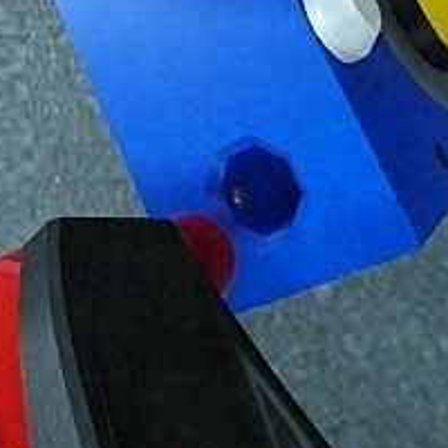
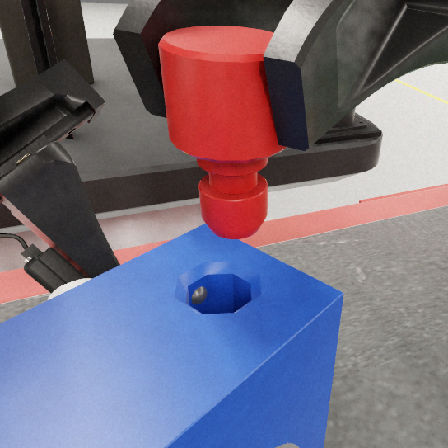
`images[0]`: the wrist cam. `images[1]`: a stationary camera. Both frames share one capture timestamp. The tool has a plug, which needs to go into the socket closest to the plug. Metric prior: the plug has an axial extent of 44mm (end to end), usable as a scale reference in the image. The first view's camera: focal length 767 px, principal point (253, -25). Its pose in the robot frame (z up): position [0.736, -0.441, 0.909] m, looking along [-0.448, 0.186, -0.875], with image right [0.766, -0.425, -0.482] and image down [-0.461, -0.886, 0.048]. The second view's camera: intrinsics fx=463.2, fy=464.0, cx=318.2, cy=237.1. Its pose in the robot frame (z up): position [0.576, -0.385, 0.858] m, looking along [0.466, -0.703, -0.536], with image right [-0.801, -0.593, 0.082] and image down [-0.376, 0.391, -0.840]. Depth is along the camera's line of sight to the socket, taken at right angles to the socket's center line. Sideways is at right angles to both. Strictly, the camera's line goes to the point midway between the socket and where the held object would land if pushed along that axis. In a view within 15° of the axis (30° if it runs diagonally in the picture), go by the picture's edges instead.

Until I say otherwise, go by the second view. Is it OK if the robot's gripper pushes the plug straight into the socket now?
Not yet. Swing the plug's tail end 2° away from the camera, pivoting on its leading end. Move the plug 4.6 mm left and 1.3 mm towards the camera. Then guide it straight in.
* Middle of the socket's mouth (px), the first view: (254, 194)
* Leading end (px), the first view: (207, 251)
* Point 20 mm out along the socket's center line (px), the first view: (199, 228)
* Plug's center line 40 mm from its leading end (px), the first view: (35, 352)
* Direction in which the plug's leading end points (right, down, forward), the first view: [0.51, -0.02, 0.86]
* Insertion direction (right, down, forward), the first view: [0.48, -0.05, 0.87]
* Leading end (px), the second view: (235, 226)
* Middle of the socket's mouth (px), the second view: (218, 286)
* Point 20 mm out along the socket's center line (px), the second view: (215, 221)
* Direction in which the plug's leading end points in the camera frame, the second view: [-0.07, 0.82, 0.57]
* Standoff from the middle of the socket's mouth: 17.7 mm
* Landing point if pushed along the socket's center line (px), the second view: (236, 282)
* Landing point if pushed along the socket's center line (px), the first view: (255, 218)
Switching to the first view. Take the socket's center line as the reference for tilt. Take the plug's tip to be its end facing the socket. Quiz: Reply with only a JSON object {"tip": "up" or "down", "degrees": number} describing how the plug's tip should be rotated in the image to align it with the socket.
{"tip": "up", "degrees": 2}
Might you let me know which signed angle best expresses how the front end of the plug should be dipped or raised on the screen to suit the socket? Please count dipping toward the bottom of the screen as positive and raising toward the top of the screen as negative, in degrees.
-2°
